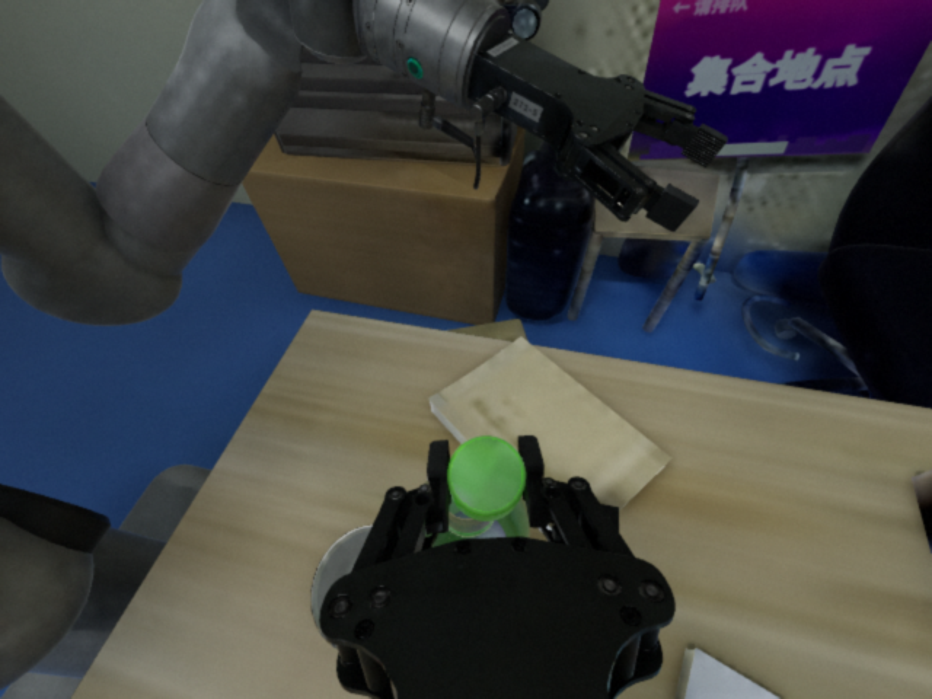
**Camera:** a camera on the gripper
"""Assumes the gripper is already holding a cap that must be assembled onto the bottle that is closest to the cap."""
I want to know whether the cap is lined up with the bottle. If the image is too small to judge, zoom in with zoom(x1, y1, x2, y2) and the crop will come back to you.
zoom(410, 410, 580, 580)
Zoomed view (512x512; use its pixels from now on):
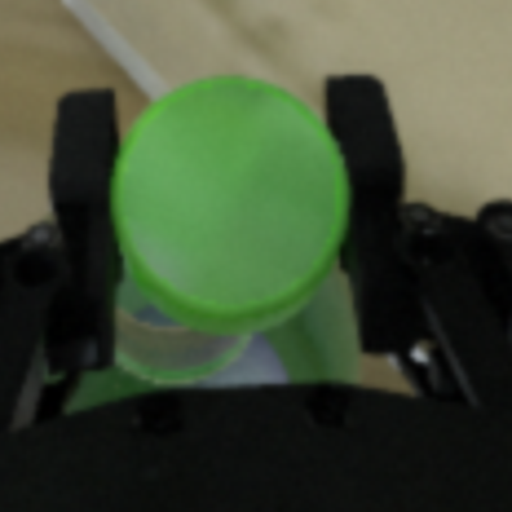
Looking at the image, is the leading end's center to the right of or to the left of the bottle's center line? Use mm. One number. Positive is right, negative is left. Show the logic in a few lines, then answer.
Leading end at (227, 215), bottle at (172, 245)
Gap along the axis ≈ 4.9 mm
Pushed straight on, it lands at (227, 227)
Its miss has a component of 56.7 px right
Scale that way ≈ 7.27 px/mm
Offset = 56.7 / 7.27 = 7.8 mm
Answer: 7.8
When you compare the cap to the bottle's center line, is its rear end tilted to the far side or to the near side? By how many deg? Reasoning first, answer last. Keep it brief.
Leading end at (227, 215)
10 mm back along its center line: (227, 200)
If it were straight, that would be at (227, 189)
The difference has a component of 11.3 px to the near side
At about 7.69 px/mm, that's 11.3 / 7.69 = 1.5 mm
Its rear end leans asin(1.5 / 10) = 9° that way, so its leading end points to the far side
Answer: Near side, 9°
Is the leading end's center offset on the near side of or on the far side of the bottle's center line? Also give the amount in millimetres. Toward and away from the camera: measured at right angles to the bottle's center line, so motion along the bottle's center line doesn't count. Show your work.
Leading end at (227, 215), bottle at (172, 245)
Gap along the axis ≈ 4.9 mm
Pushed straight on, it lands at (227, 227)
Its miss has a component of 13.7 px to the far side
Scale that way ≈ 7.3 px/mm
Offset = 13.7 / 7.3 = 1.9 mm
Answer: Far side, 1.9 mm
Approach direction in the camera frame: [0.04, 0.60, 0.80]
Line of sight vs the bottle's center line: 18°
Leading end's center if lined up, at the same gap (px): (170, 233)
